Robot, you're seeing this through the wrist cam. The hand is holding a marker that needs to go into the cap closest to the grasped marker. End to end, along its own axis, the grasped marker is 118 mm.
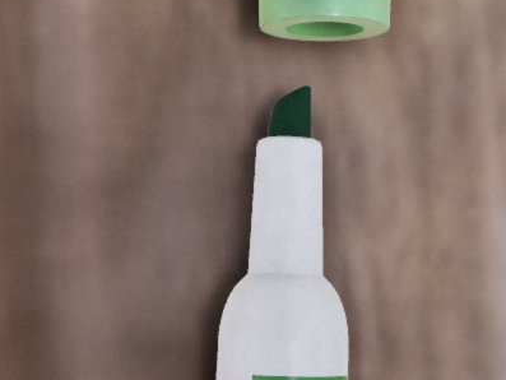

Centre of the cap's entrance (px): (324, 29)
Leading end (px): (298, 86)
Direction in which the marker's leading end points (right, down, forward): [0.03, -1.00, -0.02]
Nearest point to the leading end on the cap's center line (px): (323, 84)
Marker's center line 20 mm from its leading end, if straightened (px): (296, 250)
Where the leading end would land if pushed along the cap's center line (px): (298, 31)
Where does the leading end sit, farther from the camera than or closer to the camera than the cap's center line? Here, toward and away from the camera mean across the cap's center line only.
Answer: Farther
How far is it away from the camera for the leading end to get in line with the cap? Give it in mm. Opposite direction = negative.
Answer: -2
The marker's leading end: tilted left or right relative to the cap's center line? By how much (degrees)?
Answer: 1° right
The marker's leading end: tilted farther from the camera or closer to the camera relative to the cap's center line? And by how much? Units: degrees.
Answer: 1° farther
